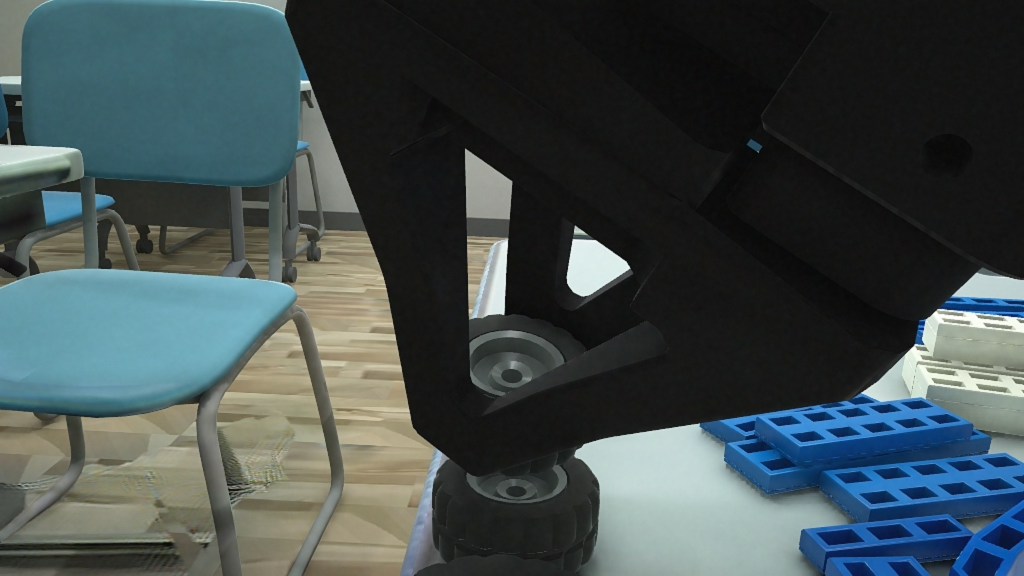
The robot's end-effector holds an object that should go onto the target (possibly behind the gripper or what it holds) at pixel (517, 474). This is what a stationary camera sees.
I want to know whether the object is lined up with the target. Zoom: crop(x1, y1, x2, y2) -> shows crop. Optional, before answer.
crop(370, 256, 690, 576)
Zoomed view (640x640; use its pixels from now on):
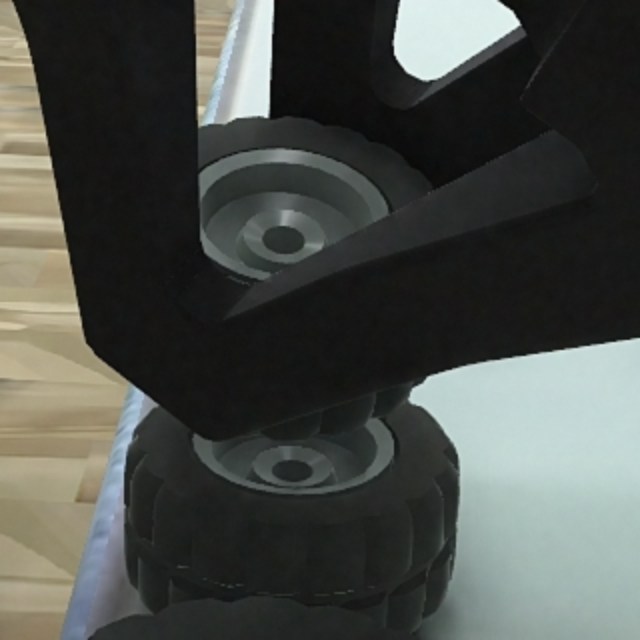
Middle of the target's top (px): (294, 436)
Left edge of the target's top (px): (132, 429)
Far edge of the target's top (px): (296, 362)
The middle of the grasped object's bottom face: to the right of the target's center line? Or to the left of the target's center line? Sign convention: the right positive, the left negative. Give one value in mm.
-2.2
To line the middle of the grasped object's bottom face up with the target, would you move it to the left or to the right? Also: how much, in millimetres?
2.2 mm right
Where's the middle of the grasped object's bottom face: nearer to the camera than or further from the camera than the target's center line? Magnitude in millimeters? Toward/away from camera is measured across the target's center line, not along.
4.5 mm further
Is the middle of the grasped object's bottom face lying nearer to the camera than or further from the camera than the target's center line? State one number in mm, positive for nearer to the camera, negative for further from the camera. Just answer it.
-4.5
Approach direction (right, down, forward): [-0.04, 0.96, 0.27]
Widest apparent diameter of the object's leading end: 326 px
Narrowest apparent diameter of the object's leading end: 228 px
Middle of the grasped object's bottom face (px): (274, 327)
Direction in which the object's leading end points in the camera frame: [-0.08, 0.82, 0.56]
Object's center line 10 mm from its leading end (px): (283, 244)
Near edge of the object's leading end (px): (264, 451)
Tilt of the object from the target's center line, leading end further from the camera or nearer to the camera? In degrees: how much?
18.2° further
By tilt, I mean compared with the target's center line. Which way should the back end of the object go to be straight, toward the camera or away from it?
Away from the camera, by 18.2°.
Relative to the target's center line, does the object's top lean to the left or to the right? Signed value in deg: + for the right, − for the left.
+3.2
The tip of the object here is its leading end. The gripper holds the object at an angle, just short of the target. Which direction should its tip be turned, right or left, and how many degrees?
Right, 3.2 degrees
